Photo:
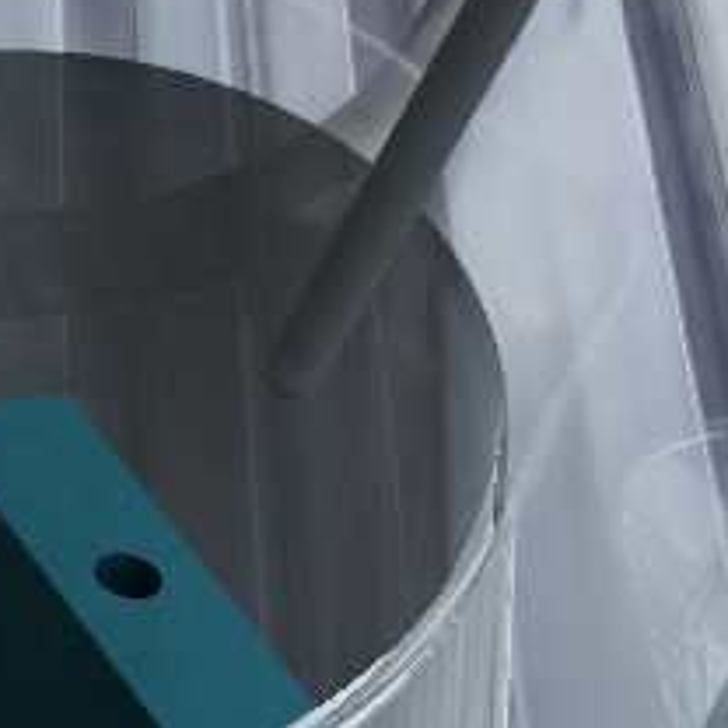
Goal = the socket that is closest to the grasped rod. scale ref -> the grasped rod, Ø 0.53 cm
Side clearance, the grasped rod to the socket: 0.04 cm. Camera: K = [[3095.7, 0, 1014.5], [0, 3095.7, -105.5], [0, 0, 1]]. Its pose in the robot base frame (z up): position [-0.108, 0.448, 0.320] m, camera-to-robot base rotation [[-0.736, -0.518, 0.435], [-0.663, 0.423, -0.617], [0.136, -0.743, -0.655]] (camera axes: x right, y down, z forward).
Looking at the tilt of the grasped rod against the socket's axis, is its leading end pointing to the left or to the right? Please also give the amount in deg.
6 degrees left
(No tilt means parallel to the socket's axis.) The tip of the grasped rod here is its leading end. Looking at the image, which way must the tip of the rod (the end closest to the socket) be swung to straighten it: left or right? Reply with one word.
right
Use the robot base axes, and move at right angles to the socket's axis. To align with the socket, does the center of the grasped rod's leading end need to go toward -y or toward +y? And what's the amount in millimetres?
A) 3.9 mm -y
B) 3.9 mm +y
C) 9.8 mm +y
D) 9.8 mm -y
B
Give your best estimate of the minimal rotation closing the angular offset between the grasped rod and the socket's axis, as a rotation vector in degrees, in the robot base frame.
[-2, 5, 2]
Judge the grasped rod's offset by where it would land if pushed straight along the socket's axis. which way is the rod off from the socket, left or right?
right
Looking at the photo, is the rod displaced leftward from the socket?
No
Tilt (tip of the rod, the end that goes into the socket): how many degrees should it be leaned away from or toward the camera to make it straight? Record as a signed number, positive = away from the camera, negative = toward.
-2°
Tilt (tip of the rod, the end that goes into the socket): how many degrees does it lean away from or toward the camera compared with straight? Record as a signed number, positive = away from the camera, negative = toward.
2°
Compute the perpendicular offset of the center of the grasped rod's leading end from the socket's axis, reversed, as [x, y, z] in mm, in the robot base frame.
[4.3, 3.9, 1.9]
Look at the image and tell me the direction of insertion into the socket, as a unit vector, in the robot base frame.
[0.00, 0.44, -0.90]
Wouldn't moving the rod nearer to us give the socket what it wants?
Yes
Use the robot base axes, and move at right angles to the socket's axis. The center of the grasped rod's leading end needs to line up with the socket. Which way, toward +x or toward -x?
+x
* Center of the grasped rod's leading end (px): x=280, y=390
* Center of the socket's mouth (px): x=128, y=576
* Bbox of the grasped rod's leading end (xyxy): [254, 372, 306, 409]
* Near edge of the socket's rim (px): x=119, y=596
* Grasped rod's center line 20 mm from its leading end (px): x=379, y=216
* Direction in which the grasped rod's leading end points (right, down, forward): [-0.50, 0.80, 0.33]
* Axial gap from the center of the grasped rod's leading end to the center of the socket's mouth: 22.8 mm
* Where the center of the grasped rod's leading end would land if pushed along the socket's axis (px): x=195, y=594
